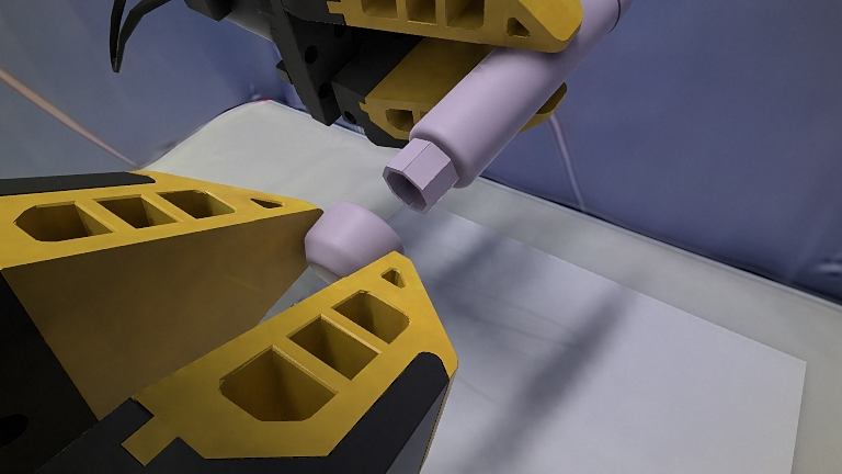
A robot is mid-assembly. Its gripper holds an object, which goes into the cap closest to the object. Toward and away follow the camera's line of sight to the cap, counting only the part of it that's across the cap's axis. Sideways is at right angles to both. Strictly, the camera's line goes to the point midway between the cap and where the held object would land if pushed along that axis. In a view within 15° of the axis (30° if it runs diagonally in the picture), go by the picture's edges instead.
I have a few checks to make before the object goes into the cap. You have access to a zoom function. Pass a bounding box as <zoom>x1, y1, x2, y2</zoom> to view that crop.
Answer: <zoom>290, 70, 580, 360</zoom>
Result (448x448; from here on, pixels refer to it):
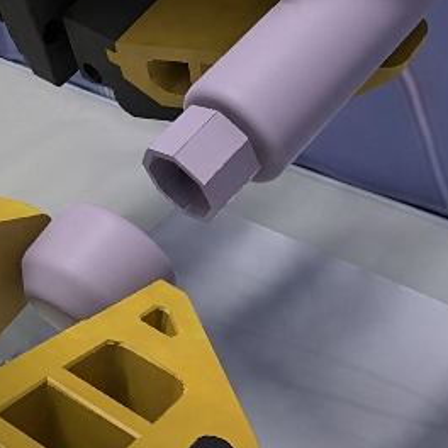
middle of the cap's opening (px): (124, 244)
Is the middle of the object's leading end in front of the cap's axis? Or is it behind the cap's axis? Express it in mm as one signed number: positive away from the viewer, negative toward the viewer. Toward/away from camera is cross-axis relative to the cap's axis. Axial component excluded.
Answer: +2
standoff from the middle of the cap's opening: 15 mm
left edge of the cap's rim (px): (76, 208)
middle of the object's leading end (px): (178, 187)
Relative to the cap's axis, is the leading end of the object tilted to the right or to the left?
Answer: left
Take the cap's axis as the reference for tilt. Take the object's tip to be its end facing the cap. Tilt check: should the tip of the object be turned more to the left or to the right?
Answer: right
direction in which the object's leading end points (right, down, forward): [-0.64, 0.70, -0.32]
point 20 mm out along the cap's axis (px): (193, 154)
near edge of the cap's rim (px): (136, 227)
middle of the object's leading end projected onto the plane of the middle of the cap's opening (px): (128, 253)
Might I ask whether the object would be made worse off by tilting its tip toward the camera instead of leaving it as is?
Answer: No
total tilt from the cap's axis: 7 degrees
